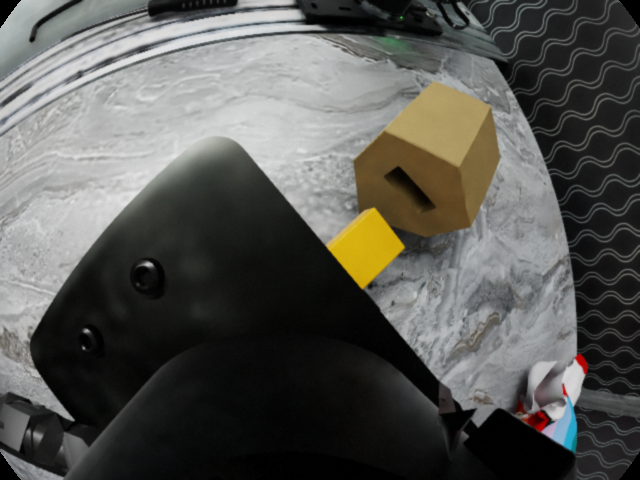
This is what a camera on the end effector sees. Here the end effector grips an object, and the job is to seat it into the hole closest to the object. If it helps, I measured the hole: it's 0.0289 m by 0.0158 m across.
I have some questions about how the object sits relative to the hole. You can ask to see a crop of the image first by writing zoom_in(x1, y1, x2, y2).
zoom_in(300, 130, 450, 280)
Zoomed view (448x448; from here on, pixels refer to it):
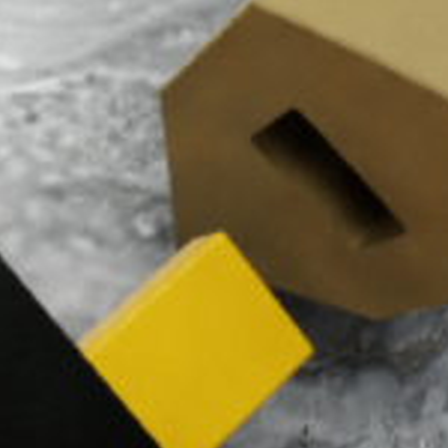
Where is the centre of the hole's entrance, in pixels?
(327, 183)
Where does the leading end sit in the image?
(254, 292)
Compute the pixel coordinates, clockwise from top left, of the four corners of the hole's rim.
(247, 138), (294, 106), (409, 232), (354, 252)
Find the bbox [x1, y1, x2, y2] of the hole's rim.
[247, 106, 409, 252]
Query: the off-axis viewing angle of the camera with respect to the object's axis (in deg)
70 degrees
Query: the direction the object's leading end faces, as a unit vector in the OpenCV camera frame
[0.74, -0.66, 0.14]
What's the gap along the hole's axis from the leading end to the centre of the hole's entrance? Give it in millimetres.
17 mm
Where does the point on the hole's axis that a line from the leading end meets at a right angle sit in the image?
(278, 251)
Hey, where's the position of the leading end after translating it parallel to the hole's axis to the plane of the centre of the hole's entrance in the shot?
(301, 228)
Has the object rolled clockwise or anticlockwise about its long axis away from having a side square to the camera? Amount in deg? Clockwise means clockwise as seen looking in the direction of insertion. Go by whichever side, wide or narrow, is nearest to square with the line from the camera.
clockwise, 15 degrees
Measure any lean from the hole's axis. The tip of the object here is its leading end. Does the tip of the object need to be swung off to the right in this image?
No.
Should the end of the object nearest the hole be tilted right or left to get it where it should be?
left
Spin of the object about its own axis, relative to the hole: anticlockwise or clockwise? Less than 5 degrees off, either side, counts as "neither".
neither
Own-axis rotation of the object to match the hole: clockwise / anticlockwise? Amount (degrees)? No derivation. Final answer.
anticlockwise, 1 degree
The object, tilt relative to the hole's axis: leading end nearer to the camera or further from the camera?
nearer
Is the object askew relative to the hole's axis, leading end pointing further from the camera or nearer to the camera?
nearer
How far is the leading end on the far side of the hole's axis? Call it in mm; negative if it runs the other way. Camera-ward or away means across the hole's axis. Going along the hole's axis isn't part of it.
17
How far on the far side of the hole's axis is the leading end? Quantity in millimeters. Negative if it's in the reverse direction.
17
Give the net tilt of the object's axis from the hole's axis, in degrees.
11 degrees
